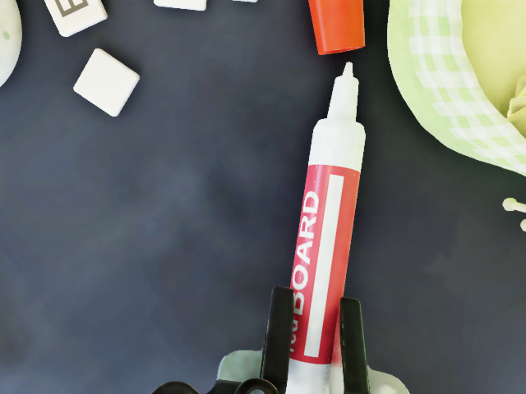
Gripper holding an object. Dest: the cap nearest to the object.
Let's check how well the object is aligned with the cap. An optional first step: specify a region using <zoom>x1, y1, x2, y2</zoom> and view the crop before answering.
<zoom>280, 20, 400, 140</zoom>
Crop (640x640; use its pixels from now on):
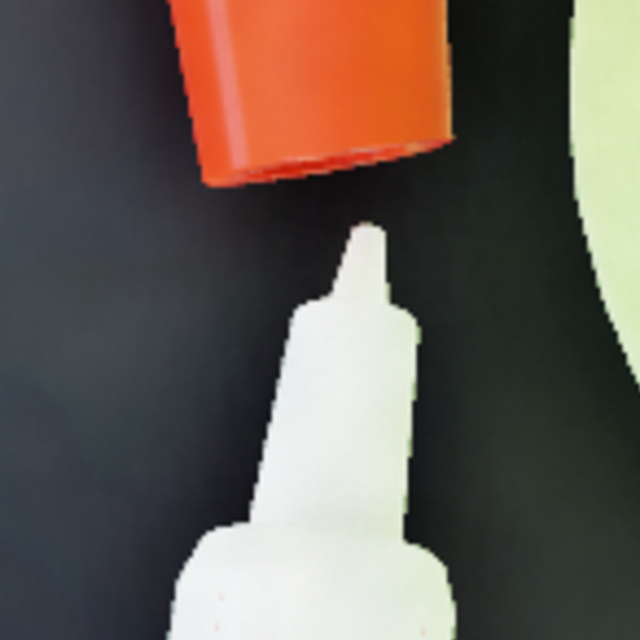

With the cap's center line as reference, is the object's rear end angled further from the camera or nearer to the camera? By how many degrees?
nearer, 19.5°

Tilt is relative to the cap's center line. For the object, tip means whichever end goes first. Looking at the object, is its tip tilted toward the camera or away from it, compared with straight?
away

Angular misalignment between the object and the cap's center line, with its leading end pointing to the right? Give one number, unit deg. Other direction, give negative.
14.2

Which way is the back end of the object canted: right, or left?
It's canted left.

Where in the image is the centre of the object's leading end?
(369, 229)

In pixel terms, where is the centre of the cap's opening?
(326, 163)

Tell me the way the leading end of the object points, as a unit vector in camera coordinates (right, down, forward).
[0.15, -0.99, 0.07]

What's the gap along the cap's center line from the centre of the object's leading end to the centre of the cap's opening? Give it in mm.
4.6 mm

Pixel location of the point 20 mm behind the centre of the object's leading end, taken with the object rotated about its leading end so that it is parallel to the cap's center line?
(404, 531)

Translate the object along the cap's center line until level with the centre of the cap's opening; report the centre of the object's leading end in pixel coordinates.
(360, 157)
